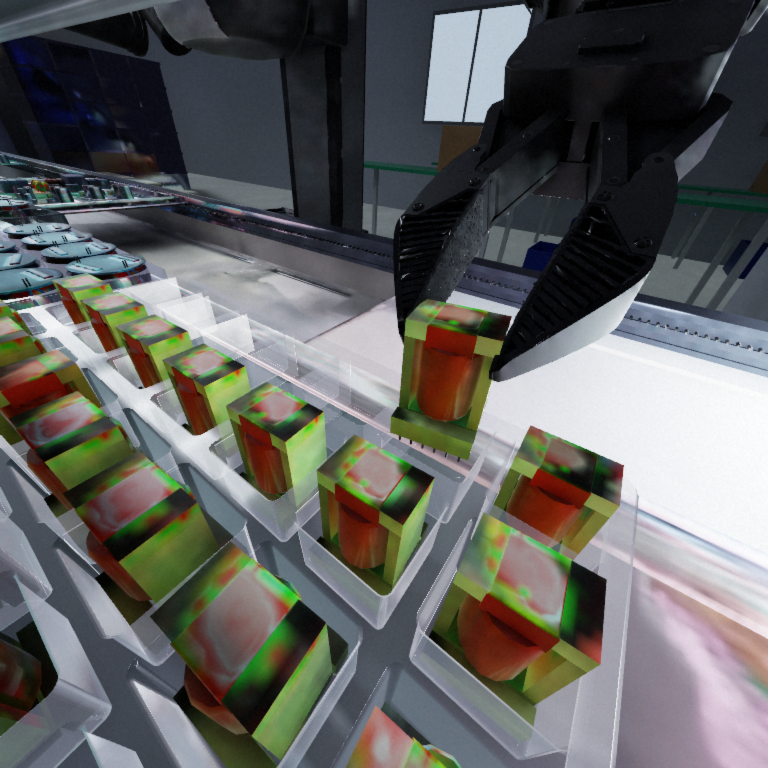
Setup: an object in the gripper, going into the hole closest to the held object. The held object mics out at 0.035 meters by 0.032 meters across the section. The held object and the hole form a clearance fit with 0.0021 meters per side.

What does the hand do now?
Twist the object 11° clockwise, as seen from its top. Then push it straight in.
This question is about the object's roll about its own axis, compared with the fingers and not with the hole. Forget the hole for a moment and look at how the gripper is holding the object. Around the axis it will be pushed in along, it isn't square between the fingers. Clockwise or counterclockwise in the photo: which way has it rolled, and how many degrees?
counterclockwise, 11 degrees
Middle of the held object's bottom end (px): (439, 426)
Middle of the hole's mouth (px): (440, 431)
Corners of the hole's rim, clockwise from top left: (376, 436), (424, 392), (499, 427), (462, 485)
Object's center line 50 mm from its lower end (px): (459, 323)
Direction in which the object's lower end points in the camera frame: [-0.03, 0.79, 0.61]
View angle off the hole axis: 47°
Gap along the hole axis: 0.0035 m
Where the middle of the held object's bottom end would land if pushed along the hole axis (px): (437, 432)
